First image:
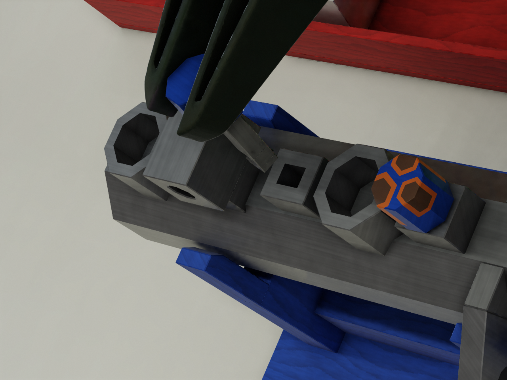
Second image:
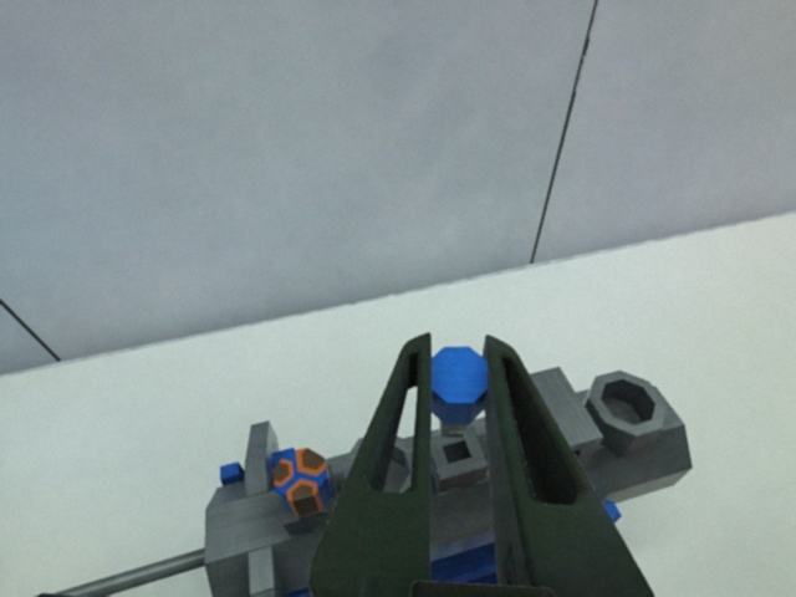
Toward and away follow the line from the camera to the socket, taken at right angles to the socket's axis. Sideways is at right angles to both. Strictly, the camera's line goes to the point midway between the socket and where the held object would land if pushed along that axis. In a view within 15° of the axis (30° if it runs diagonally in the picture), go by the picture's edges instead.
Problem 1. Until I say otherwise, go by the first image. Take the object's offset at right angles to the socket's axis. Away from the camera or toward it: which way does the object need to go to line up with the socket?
away

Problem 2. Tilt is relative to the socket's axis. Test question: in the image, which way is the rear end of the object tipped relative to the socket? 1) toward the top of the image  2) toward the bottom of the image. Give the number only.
1

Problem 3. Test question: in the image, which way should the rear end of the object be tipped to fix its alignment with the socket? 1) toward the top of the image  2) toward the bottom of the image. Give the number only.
2

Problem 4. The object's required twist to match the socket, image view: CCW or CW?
CCW

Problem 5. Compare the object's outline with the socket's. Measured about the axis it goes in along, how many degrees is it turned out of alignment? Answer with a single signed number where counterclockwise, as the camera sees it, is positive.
-17 degrees

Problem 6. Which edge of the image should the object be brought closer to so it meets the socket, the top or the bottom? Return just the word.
top
